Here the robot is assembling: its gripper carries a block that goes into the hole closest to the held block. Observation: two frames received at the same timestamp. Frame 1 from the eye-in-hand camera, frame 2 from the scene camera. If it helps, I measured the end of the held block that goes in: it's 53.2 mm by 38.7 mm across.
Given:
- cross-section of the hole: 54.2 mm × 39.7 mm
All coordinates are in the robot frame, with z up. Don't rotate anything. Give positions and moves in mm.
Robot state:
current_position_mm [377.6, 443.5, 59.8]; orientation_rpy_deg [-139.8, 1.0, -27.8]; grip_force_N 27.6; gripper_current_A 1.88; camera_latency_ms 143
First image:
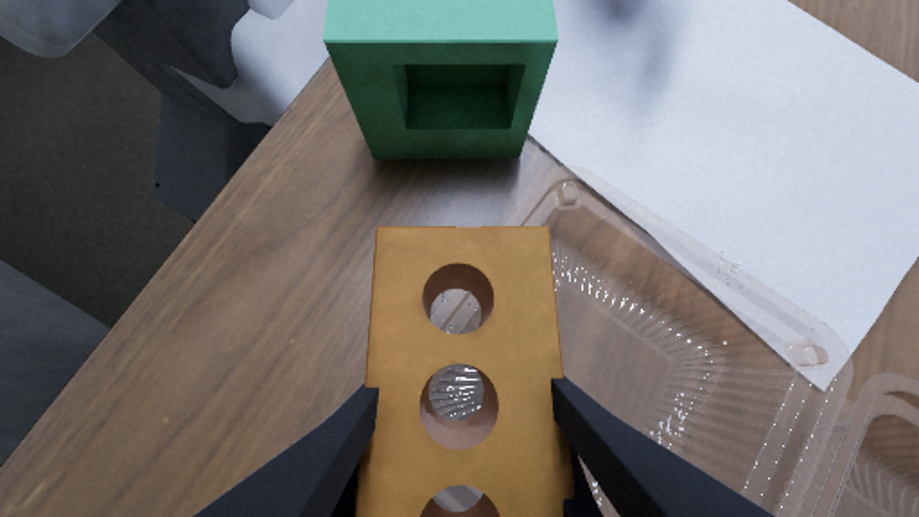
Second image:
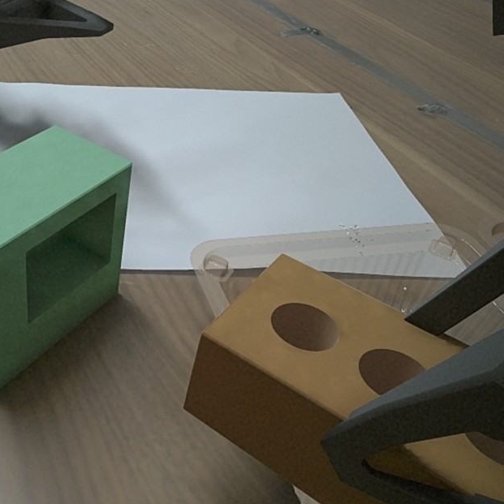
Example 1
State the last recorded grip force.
27.6 N
